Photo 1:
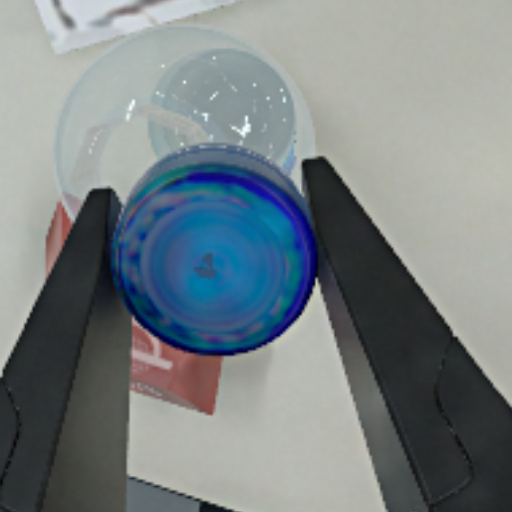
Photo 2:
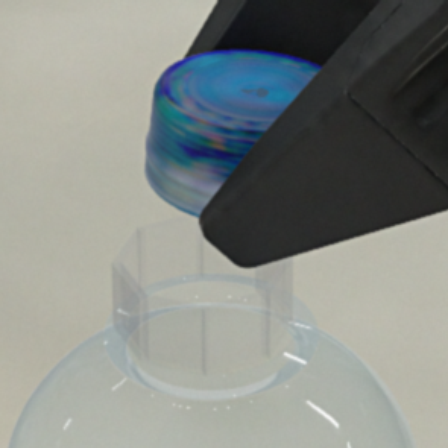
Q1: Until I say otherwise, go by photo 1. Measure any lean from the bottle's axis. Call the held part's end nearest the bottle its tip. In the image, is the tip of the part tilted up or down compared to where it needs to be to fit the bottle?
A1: up
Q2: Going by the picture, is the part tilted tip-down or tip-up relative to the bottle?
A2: tip-up
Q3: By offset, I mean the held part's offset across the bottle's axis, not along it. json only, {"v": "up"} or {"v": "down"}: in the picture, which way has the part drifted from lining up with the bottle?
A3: {"v": "down"}
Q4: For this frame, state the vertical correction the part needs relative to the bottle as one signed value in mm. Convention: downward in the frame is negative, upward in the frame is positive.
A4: +7.4 mm
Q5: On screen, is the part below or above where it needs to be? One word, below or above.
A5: below
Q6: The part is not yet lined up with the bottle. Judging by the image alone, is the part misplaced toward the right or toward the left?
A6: Toward the right
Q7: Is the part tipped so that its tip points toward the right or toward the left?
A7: Its tip points toward the left.
